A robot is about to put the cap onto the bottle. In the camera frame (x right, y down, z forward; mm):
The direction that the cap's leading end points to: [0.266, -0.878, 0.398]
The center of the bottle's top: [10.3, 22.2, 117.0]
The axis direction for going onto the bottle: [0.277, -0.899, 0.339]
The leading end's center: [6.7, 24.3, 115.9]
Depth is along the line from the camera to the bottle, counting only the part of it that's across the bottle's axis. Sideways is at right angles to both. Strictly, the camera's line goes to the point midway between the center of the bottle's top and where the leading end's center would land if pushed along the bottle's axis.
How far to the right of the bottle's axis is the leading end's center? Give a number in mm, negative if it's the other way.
-2.8

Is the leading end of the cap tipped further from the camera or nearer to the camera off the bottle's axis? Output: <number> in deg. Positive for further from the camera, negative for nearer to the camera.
+4

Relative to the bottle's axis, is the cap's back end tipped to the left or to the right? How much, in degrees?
1 degree right

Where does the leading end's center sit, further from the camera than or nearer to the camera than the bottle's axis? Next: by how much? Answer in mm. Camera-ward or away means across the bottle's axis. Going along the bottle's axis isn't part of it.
0.3 mm nearer
